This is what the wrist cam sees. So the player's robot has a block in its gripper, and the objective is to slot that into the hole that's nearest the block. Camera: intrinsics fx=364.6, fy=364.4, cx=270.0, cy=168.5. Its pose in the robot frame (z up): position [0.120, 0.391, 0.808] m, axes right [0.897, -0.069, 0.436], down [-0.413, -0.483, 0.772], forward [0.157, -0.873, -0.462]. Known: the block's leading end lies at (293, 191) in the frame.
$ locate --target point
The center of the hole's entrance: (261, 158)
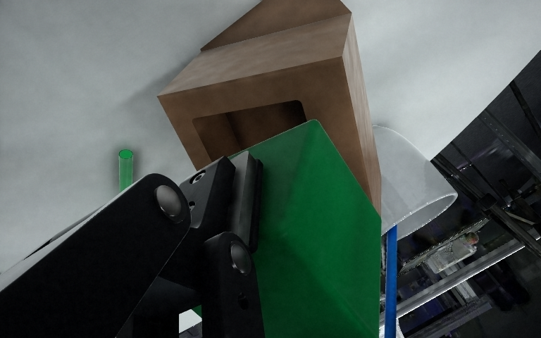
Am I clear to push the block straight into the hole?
Not yet. Turn the block 17 degrees clockwise, as seen from its tail end. Shift the block 17.0 mm left and 10.3 mm to the far side. Then push it straight in.
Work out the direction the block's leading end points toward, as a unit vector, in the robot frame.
[0.59, -0.37, -0.72]
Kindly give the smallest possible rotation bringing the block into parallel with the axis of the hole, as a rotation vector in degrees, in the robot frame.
[0, 0, 0]
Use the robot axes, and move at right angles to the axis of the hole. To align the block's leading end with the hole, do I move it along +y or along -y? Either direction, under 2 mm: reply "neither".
-y
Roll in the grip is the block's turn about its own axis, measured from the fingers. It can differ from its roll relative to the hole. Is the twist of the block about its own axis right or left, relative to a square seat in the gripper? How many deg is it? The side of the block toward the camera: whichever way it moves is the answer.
1 degree left
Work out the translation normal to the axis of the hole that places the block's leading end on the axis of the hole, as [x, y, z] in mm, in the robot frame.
[-16.2, -5.7, -10.1]
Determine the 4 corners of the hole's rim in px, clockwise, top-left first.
(190, 118), (300, 99), (328, 195), (232, 202)
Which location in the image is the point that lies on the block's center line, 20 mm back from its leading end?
(282, 230)
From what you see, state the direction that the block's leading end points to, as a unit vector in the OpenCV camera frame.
[0.24, -0.62, 0.75]
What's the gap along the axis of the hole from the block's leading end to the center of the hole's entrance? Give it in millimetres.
24.1 mm
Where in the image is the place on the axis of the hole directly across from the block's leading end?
(246, 194)
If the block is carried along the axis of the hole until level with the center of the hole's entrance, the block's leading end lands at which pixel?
(303, 154)
